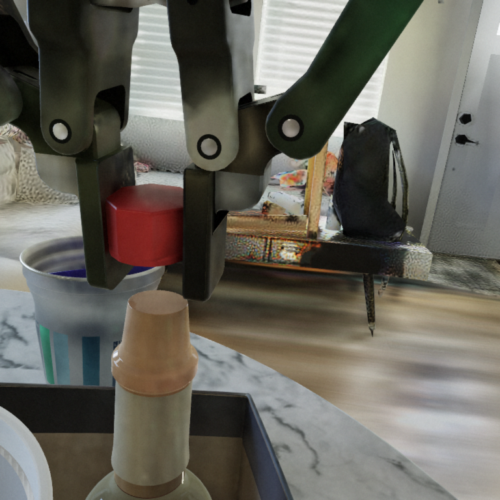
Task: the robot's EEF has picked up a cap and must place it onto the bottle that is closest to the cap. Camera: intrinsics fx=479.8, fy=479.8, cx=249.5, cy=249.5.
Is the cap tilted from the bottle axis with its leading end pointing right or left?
right
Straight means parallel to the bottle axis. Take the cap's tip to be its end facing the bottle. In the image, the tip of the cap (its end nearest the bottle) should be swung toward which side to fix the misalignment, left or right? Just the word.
left
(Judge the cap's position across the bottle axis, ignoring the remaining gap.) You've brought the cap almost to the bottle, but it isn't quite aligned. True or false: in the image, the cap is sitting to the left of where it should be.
True
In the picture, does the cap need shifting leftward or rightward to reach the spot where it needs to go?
It needs shifting rightward.
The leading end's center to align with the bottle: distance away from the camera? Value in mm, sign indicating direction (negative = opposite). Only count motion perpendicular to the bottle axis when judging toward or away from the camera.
2
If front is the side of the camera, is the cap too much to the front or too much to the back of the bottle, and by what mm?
Too much to the front, 2 mm.
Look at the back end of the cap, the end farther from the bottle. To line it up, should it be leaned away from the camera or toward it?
Away
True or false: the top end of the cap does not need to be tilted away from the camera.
False
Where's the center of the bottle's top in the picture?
[158, 301]
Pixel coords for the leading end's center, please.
[152, 247]
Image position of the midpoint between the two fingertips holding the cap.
[157, 279]
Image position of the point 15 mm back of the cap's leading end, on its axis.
[151, 197]
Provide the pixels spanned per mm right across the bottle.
3.4
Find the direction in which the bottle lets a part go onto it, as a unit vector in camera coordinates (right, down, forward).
[-0.10, 0.95, 0.30]
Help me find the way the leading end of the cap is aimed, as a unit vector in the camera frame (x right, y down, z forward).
[-0.06, 0.91, 0.42]
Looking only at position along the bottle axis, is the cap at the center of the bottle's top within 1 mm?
no
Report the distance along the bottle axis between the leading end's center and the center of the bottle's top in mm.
17 mm
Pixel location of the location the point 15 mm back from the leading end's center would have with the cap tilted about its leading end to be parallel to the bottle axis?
[154, 195]
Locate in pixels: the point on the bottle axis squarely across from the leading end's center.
[161, 246]
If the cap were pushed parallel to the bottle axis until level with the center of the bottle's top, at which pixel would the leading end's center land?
[149, 303]
